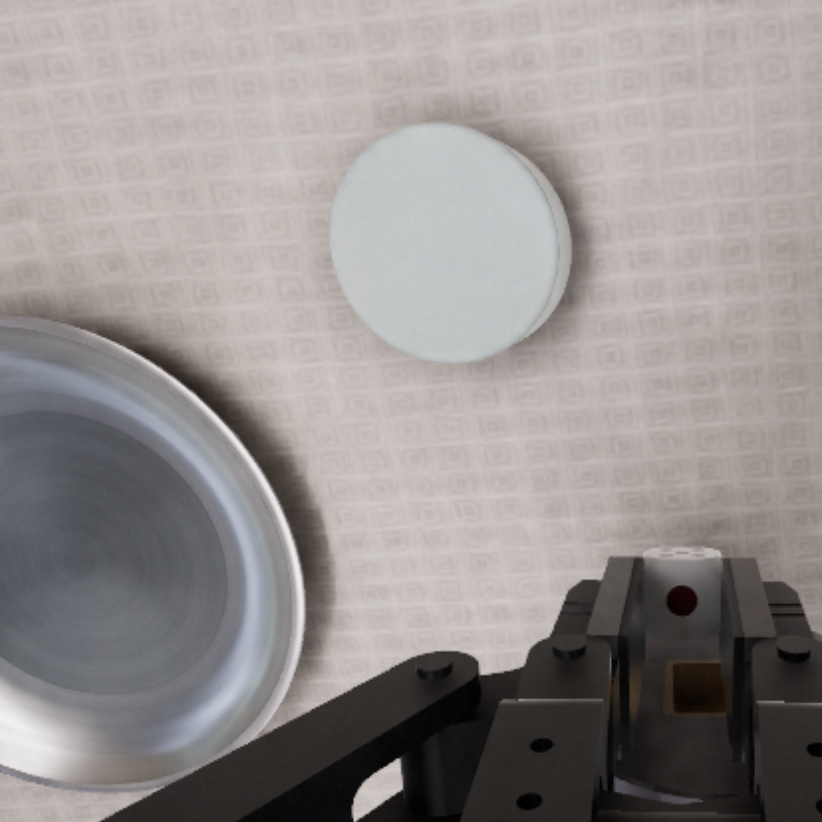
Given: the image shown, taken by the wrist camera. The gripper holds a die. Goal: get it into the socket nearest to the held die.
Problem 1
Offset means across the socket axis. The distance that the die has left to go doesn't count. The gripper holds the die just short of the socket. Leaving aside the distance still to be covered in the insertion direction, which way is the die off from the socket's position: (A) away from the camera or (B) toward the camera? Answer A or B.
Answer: A
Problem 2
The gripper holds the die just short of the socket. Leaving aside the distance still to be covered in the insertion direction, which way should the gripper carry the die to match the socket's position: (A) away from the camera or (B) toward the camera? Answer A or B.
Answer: B
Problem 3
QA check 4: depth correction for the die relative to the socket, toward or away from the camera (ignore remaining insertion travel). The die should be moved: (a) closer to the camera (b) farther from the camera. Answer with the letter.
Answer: a
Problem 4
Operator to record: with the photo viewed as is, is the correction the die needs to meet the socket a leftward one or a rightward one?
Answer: Rightward
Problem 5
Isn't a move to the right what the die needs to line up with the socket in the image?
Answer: Yes
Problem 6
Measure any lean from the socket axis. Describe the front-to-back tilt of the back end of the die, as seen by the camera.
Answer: Leaning away from the camera
